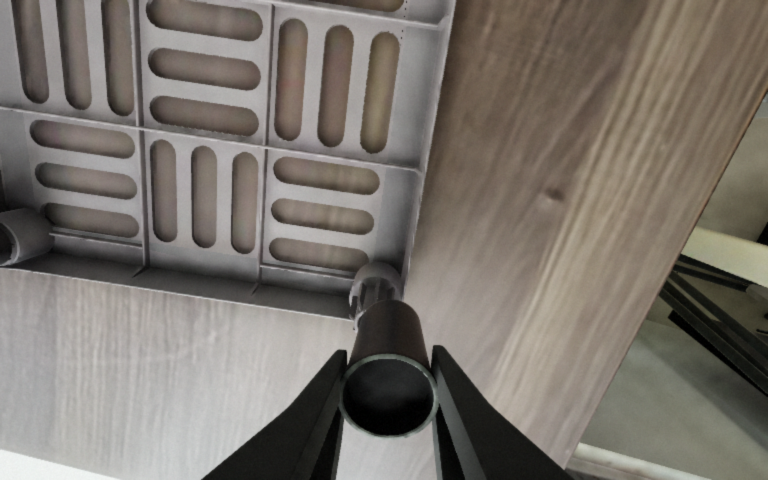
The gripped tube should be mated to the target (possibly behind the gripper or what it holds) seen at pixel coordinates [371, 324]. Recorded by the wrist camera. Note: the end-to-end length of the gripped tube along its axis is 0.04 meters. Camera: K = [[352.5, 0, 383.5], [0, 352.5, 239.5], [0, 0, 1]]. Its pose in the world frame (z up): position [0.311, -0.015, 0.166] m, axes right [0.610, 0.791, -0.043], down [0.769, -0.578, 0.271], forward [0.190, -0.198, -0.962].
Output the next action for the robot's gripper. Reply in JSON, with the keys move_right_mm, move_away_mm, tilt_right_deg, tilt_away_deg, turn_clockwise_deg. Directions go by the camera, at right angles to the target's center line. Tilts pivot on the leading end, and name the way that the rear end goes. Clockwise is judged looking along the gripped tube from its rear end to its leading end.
{"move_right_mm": -7.3, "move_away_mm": 3.4, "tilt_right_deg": 0, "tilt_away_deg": 0, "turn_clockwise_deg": 0}
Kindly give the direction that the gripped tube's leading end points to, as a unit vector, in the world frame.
[0.00, -0.01, -1.00]
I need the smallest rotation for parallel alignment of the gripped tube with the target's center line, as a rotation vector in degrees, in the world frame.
[1, 0, 0]
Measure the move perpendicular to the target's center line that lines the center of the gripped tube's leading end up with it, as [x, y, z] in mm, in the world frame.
[-2.5, -7.7, 0.0]
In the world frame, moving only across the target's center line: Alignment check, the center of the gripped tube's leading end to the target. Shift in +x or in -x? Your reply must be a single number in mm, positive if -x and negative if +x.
+2.5
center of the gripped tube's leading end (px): [390, 325]
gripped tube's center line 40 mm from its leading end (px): [388, 399]
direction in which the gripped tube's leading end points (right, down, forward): [0.03, -0.27, 0.96]
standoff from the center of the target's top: 4.8 mm
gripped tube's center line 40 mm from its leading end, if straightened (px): [386, 399]
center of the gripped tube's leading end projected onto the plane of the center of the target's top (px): [390, 318]
